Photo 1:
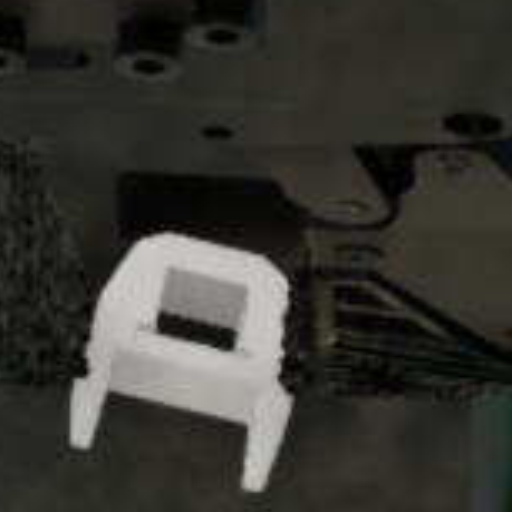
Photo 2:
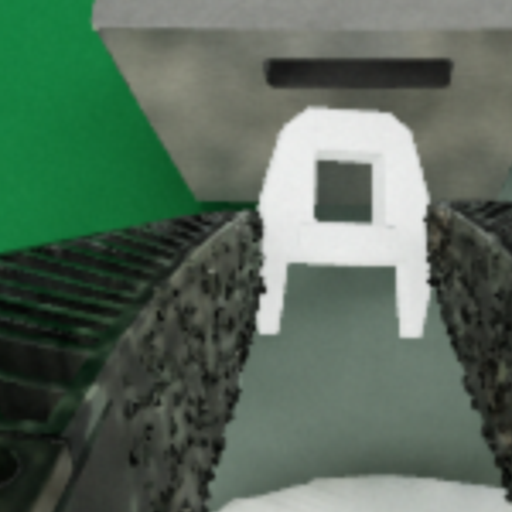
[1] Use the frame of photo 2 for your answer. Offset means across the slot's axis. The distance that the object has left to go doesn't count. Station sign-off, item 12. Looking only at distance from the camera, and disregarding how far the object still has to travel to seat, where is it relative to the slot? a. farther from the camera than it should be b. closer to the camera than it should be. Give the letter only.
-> a
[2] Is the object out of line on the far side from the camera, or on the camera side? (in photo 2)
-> On the far side from the camera, 3.8 mm.
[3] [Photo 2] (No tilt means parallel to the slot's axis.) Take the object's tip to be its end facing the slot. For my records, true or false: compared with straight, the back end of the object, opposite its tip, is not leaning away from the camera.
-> False
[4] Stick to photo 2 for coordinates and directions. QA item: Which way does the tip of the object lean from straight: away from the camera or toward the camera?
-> The tip leans 7° toward the camera.
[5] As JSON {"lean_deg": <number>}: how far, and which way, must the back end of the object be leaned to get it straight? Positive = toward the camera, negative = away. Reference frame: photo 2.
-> {"lean_deg": 7}
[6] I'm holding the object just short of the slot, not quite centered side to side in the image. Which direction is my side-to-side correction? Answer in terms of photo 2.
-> Rightward.
